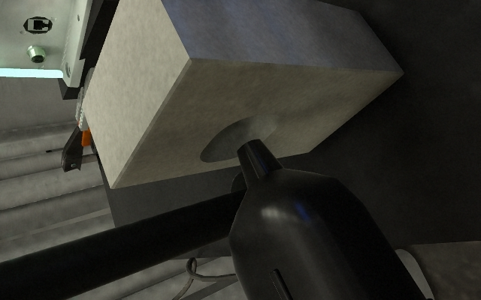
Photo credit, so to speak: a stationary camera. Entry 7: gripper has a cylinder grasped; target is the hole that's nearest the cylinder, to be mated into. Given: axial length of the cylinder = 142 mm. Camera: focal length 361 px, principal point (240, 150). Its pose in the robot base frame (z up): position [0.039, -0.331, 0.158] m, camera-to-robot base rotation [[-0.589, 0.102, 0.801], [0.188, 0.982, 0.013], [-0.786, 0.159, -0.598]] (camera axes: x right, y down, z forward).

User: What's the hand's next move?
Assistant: Shift the cylinder 1.6 mm to the left and 5.4 mm further from the camera. Then slide it straight in.
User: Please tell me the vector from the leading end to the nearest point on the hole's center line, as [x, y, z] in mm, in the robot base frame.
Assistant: [4.6, 2.2, -2.3]
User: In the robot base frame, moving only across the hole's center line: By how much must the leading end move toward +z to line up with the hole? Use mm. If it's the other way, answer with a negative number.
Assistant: -2.3
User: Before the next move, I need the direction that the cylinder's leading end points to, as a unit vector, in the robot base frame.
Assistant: [0.43, -0.90, 0.02]
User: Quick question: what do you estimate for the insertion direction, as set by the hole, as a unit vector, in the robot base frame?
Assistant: [0.43, -0.90, 0.00]
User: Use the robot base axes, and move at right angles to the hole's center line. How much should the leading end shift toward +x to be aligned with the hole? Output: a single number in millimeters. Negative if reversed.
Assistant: 4.6
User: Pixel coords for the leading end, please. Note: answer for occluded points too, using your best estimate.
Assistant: (248, 146)
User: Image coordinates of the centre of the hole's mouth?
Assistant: (240, 139)
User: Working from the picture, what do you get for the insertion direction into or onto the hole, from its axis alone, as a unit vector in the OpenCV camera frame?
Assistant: [-0.43, -0.84, 0.34]
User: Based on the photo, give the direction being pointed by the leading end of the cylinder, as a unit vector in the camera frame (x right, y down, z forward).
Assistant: [-0.44, -0.84, 0.32]
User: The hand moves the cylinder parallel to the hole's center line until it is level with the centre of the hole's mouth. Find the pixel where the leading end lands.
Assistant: (241, 133)
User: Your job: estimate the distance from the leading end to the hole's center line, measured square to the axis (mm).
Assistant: 5.6 mm
